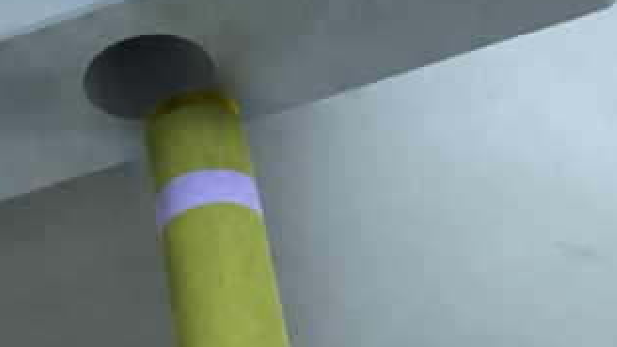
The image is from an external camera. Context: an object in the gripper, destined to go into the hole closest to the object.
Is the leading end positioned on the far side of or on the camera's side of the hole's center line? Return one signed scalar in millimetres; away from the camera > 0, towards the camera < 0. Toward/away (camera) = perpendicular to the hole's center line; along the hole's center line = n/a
+4.8

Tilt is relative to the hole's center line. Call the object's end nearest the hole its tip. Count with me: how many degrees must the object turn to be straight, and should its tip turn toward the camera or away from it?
2 degrees, away from the camera.

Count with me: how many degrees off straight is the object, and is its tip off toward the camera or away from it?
2 degrees, toward the camera.

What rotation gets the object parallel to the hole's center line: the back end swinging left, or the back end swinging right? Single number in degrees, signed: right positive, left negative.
-1

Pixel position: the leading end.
[191, 114]

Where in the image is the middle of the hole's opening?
[148, 78]

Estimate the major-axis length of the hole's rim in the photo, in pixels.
131

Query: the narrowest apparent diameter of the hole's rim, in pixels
83

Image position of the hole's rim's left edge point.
[83, 88]

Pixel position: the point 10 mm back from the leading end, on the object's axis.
[209, 219]

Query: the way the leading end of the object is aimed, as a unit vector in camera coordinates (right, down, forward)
[-0.09, -0.67, 0.73]

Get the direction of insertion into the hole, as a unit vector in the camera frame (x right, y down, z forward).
[-0.08, -0.65, 0.76]

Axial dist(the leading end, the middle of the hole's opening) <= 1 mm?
Yes

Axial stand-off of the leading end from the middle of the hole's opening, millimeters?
0.4 mm
